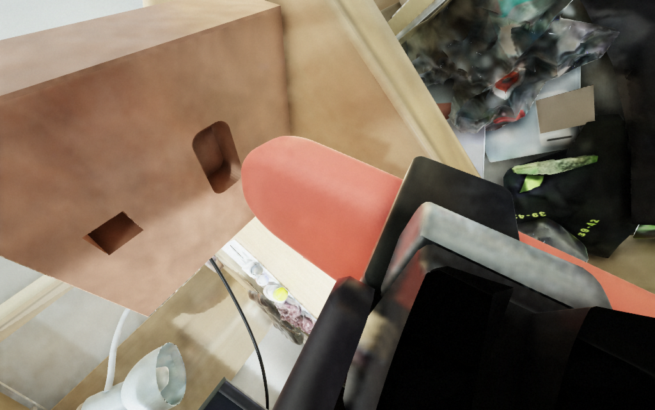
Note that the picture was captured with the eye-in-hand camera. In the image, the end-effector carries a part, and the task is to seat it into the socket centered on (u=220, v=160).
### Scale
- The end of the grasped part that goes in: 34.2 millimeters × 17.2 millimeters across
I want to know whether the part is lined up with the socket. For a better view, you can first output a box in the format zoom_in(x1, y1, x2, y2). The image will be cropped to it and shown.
zoom_in(20, 0, 420, 400)
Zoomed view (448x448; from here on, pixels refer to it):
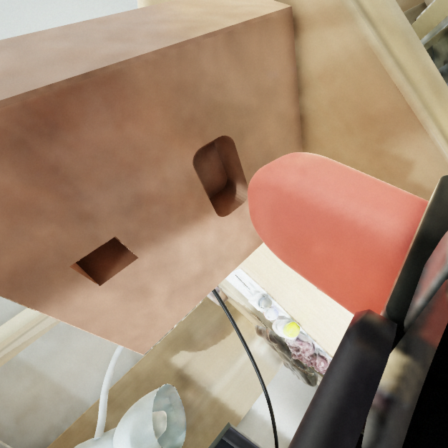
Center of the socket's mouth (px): (225, 179)
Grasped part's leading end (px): (264, 190)
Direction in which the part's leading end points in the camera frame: [-0.83, -0.48, 0.28]
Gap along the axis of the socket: 30.0 mm
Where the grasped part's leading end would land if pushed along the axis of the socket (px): (198, 151)
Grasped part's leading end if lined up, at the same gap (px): (282, 215)
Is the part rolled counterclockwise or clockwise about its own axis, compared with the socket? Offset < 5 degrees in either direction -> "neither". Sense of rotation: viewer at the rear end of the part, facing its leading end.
Clockwise
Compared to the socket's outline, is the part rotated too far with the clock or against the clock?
with
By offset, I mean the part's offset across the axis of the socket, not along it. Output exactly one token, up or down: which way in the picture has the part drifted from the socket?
up
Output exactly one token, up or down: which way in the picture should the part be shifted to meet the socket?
down
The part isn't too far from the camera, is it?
No, it isn't.
